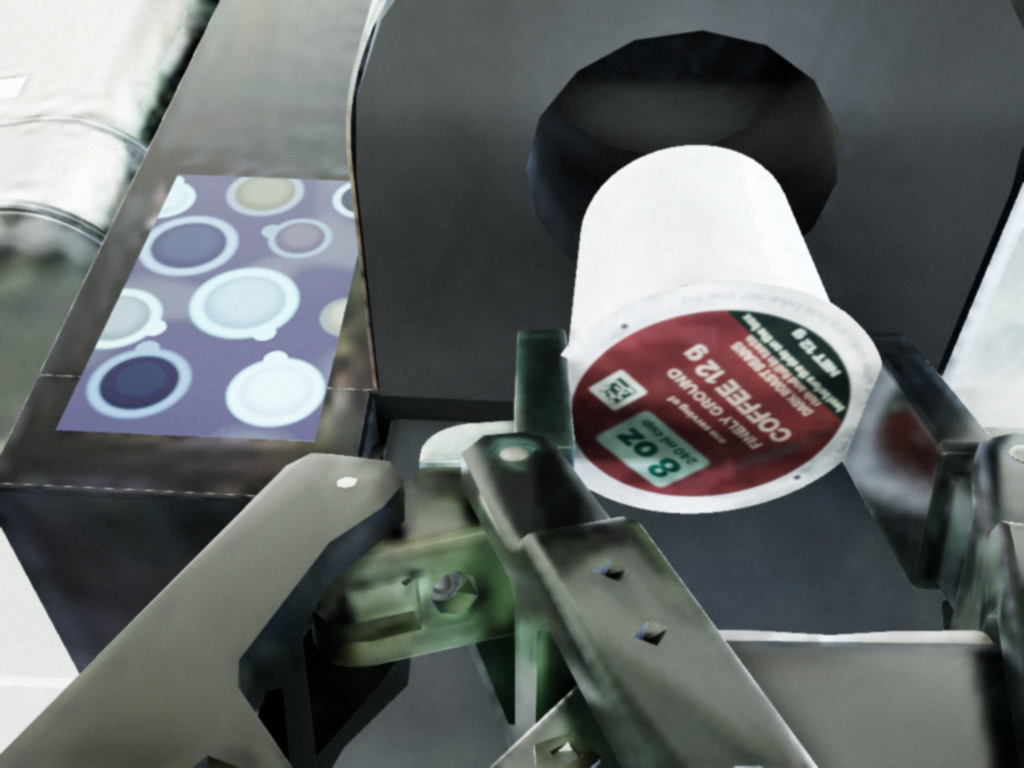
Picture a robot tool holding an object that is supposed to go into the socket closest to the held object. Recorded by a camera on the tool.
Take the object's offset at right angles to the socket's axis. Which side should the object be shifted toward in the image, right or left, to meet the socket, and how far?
Right, 0.6 mm
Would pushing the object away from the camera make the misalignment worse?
Yes
